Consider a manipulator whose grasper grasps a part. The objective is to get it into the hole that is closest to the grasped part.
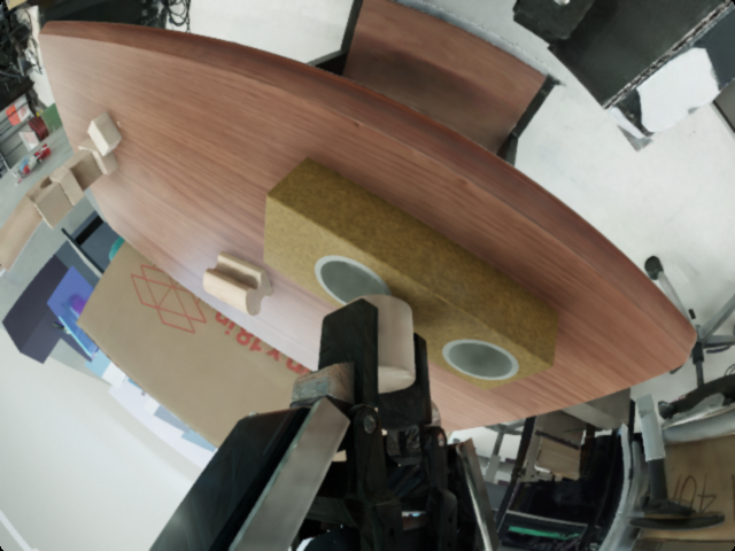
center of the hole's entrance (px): (352, 287)
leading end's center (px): (376, 313)
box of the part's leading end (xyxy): [342, 293, 411, 330]
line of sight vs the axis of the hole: 59.2°
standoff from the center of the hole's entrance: 7 mm
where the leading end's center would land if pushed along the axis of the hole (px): (383, 301)
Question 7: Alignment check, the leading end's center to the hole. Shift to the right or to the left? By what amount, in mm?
14 mm left
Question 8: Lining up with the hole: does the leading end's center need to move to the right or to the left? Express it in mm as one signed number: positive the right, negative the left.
-14
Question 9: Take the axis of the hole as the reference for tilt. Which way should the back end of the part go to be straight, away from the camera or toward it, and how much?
Away from the camera, 8.1 degrees.
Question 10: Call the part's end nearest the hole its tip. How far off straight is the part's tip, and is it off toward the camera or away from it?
8.1°, away from the camera
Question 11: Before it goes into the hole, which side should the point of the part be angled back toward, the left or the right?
It should be angled back toward the right.
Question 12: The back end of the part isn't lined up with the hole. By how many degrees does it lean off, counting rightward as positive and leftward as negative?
+22.6°
